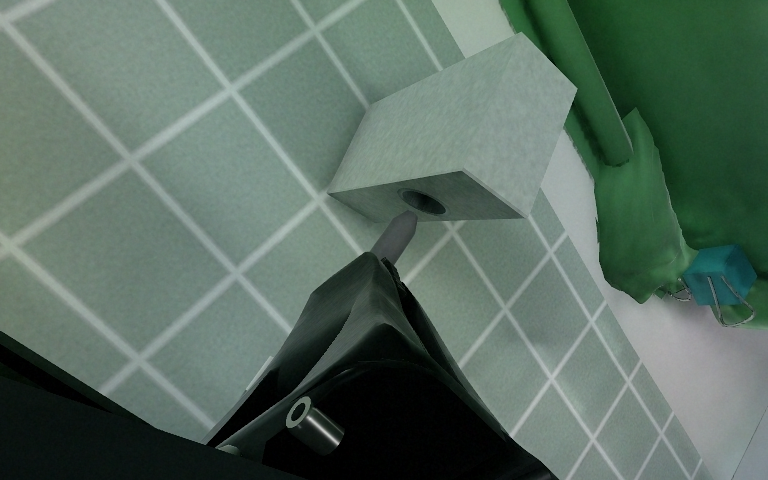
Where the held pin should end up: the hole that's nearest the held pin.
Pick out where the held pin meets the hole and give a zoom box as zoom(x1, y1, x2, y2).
zoom(340, 170, 480, 310)
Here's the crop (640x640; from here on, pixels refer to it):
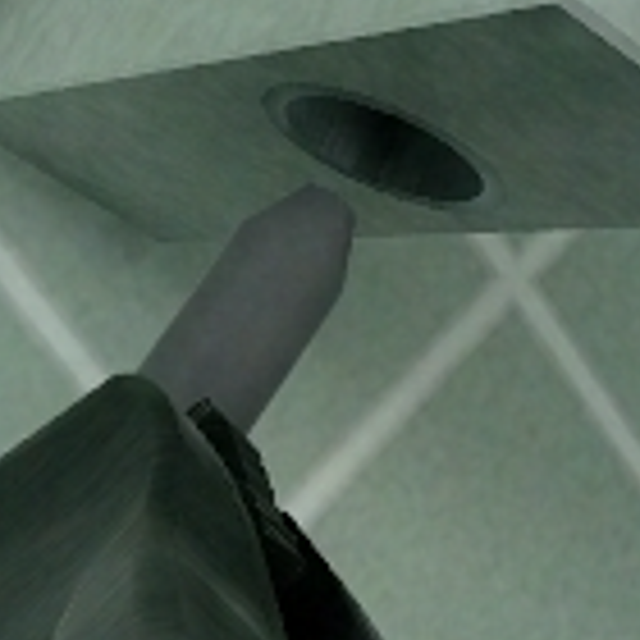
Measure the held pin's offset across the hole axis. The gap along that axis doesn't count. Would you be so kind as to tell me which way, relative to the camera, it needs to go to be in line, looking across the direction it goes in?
Toward the camera
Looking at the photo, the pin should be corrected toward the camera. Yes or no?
Yes
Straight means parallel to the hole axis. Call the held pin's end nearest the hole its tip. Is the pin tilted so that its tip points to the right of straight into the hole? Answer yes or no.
yes
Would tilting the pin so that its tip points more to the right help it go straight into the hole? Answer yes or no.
no
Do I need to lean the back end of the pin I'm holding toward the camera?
No.
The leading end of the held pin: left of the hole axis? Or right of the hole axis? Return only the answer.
left
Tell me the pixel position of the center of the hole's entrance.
(383, 150)
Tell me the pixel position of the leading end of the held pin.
(329, 203)
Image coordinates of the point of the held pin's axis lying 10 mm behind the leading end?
(248, 320)
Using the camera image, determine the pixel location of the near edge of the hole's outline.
(398, 117)
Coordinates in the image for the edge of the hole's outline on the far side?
(369, 179)
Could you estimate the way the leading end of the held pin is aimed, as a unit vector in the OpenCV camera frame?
[0.53, -0.76, 0.38]
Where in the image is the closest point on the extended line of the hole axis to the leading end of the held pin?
(358, 207)
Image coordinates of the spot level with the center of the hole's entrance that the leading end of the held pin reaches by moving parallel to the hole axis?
(354, 146)
